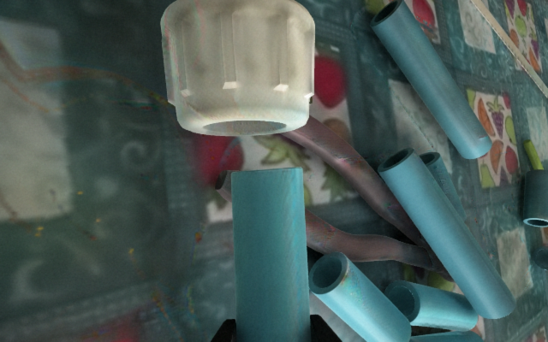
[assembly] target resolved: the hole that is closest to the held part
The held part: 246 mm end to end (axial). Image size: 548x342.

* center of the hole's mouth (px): [245, 127]
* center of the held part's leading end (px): [266, 168]
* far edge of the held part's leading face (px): [265, 170]
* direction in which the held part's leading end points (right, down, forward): [-0.04, -1.00, 0.05]
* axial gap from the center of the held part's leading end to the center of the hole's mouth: 10.9 mm
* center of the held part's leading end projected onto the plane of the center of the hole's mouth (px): [265, 131]
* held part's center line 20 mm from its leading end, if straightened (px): [269, 236]
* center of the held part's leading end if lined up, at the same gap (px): [246, 167]

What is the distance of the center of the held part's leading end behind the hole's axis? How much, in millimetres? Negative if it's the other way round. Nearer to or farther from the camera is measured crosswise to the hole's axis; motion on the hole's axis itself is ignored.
7.0
